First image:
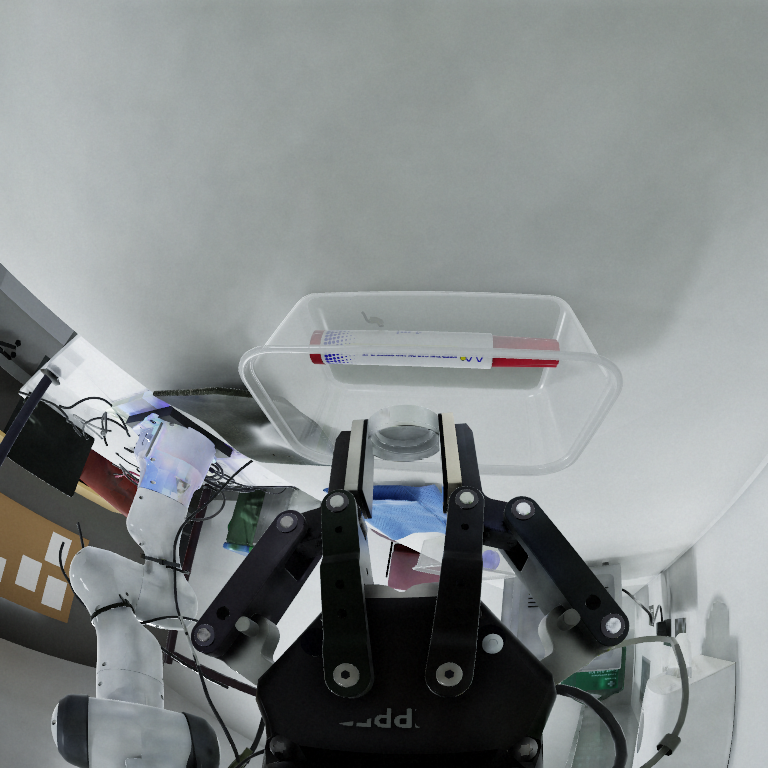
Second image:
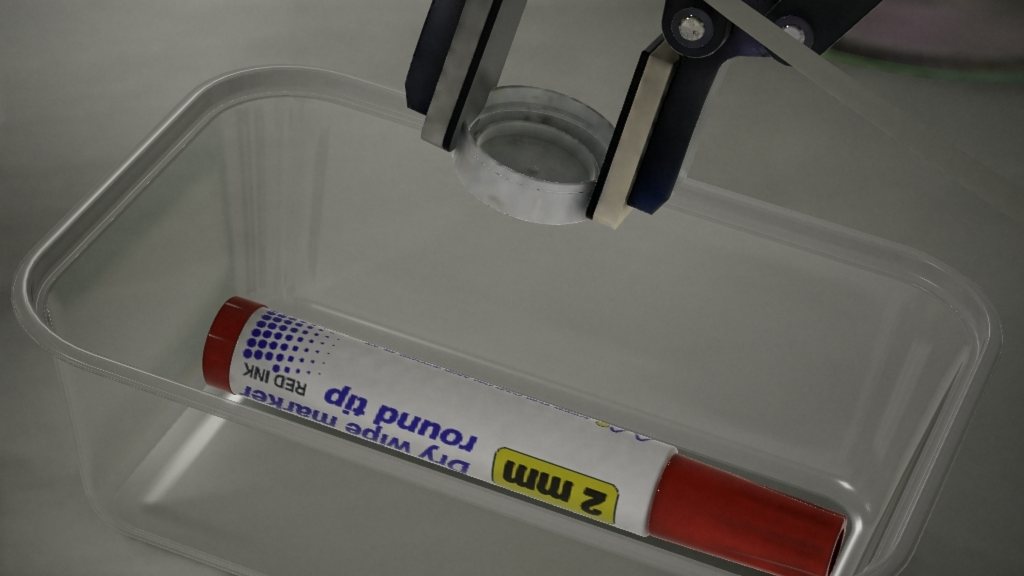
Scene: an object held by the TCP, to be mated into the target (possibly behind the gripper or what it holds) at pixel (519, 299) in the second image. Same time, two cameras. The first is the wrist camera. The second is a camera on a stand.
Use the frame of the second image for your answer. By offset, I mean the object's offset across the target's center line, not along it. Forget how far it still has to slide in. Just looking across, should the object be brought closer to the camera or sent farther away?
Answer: closer
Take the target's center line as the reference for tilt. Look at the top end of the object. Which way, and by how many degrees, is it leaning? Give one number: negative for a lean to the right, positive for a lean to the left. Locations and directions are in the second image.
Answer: -8°
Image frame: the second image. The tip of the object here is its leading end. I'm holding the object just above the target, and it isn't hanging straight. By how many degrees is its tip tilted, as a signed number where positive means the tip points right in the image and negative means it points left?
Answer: -8°
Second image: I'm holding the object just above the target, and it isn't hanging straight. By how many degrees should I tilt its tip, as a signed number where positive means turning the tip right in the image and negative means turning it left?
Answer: 8°
